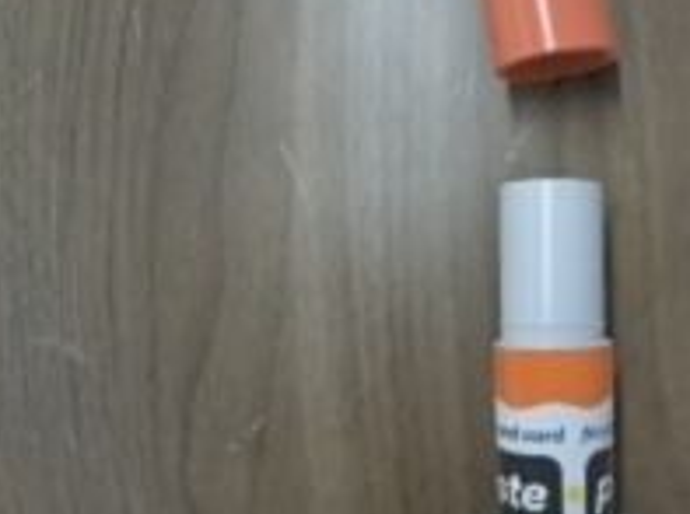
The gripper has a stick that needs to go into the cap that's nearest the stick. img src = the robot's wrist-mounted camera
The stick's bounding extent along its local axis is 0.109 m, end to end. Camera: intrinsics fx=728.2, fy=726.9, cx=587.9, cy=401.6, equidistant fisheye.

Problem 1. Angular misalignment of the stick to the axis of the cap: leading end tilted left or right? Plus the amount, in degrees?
right, 9°

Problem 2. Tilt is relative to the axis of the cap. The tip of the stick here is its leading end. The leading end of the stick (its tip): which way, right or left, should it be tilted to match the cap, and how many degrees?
Left, 9°

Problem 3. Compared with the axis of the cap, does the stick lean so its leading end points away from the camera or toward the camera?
away
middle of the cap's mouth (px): (556, 65)
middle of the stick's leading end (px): (551, 186)
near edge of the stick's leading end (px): (549, 178)
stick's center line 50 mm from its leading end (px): (554, 431)
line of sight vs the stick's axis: 83°
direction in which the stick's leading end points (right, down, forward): [-0.01, -0.99, -0.17]

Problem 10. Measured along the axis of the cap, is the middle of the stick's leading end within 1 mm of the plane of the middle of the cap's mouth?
no
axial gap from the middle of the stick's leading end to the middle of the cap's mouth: 24.5 mm
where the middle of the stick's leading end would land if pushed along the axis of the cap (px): (530, 70)
